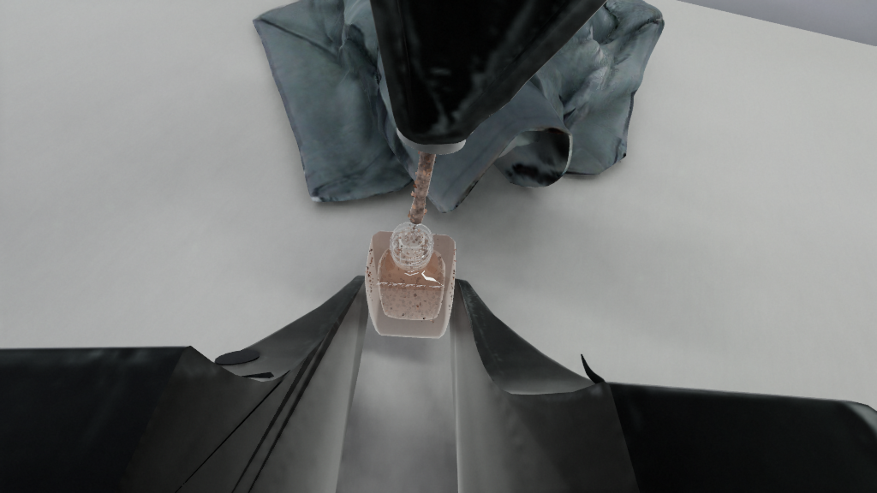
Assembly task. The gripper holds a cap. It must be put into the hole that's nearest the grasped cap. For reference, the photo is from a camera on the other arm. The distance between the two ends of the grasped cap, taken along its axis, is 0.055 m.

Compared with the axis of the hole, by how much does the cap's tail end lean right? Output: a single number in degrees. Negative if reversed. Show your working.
Lower end at (414, 221)
20 mm back along its center line: (426, 154)
If it were straight, that would be at (416, 163)
The difference has a component of 9.4 px right
At about 4.61 px/mm, that's 9.4 / 4.61 = 2.0 mm
Its tail end leans asin(2.0 / 20) = 6° that way, so its lower end points left
=> 6
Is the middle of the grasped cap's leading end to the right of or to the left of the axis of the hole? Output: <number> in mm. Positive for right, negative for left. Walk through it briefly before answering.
Lower end at (414, 221), hole at (411, 236)
Gap along the axis ≈ 5.9 mm
Pushed straight in, it lands at (414, 234)
Its miss has a component of 2.1 px right
Scale that way ≈ 3.76 px/mm
Offset = 2.1 / 3.76 = 0.6 mm
=> 0.6
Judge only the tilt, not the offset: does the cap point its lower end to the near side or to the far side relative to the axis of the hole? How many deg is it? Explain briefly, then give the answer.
If it were straight, the cap would be seen about 38° from end-on
It's seen about 48° from end-on
Its tail end leans 48 - 38 = 10° to the far side, so its lower end points to the near side
=> Near side, 10°
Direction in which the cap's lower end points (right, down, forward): [-0.17, 0.69, 0.70]
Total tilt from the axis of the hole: 11°
